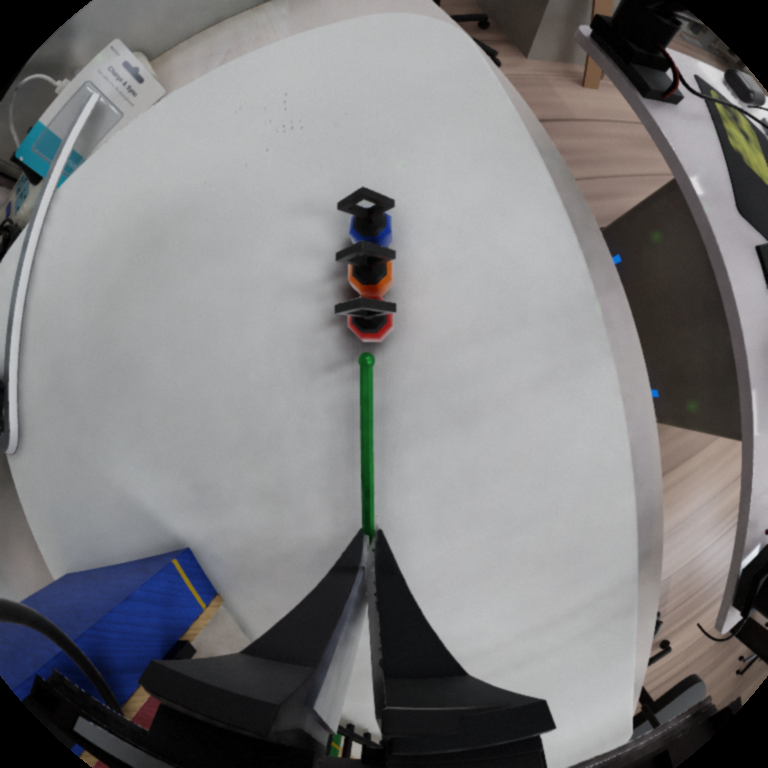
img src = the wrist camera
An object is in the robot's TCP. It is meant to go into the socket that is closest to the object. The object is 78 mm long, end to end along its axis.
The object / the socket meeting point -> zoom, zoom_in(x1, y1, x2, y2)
zoom_in(220, 210, 510, 500)
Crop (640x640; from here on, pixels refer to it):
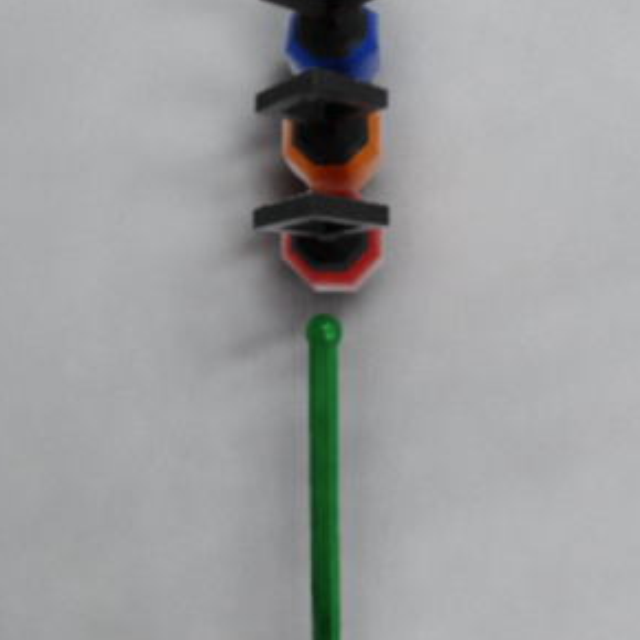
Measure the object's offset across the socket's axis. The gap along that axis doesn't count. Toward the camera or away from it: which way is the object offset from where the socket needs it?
Away
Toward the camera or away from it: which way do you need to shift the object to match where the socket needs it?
Toward
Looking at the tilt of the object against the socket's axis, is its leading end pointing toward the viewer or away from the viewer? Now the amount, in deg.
3° away
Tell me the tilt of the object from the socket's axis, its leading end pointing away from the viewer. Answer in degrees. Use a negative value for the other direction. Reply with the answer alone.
3
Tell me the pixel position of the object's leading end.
[323, 313]
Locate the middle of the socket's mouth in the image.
[320, 109]
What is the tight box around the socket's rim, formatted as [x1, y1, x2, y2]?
[279, 95, 362, 122]
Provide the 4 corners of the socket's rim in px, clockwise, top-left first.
[279, 111], [316, 95], [362, 108], [325, 122]
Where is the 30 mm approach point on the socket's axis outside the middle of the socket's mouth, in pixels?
[320, 319]
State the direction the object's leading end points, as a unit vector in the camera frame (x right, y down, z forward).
[-0.01, -1.00, 0.02]
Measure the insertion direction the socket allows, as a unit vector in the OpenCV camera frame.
[-0.01, -1.00, -0.03]
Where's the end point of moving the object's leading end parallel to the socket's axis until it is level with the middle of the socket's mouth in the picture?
[323, 116]
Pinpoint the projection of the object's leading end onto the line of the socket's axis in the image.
[320, 311]
